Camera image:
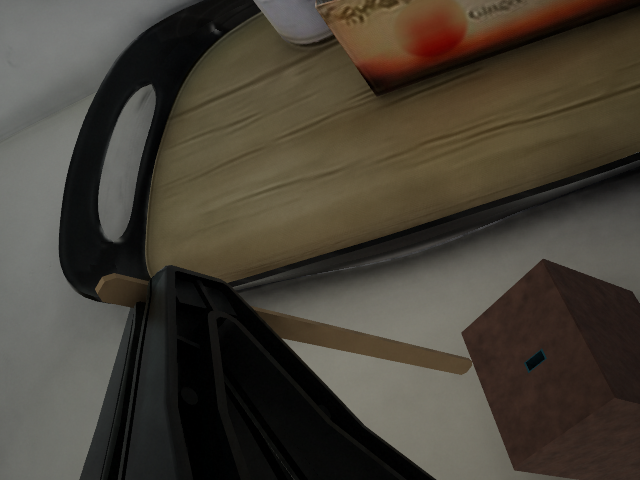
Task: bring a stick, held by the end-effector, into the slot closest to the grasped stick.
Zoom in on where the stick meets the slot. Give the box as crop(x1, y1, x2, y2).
crop(320, 180, 620, 480)
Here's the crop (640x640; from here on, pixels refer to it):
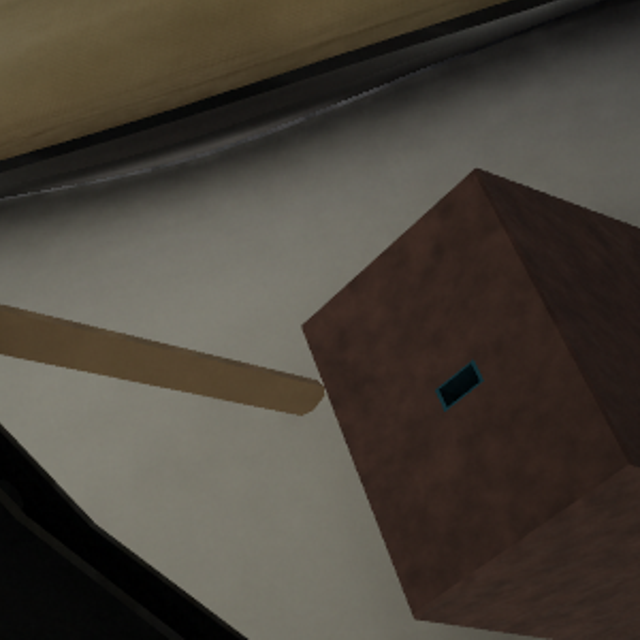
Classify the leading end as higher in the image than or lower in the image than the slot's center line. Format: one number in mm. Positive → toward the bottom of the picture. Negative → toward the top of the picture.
+6
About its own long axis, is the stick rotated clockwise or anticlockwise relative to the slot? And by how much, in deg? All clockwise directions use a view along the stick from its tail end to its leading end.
anticlockwise, 18 deg
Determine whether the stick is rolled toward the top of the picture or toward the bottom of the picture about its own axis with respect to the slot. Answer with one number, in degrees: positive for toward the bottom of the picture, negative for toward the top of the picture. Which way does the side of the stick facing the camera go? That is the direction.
-18
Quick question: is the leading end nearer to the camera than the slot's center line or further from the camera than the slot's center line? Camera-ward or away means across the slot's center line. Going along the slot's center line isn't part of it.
nearer
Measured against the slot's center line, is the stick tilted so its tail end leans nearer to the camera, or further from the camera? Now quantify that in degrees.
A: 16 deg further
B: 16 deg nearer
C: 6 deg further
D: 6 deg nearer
B
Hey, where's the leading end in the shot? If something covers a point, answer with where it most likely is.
[315, 399]
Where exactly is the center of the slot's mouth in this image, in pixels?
[459, 385]
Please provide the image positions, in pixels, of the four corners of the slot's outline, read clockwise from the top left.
[438, 389], [471, 363], [479, 381], [447, 407]
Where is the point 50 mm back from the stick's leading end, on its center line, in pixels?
[56, 341]
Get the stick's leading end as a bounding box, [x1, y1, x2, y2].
[301, 381, 330, 417]
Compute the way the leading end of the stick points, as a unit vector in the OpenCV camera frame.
[0.67, 0.24, 0.70]
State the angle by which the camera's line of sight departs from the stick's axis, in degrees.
31 deg
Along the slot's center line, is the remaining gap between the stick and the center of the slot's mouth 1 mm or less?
no
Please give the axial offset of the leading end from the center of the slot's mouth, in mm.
29 mm
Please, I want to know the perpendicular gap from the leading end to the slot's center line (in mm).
7 mm
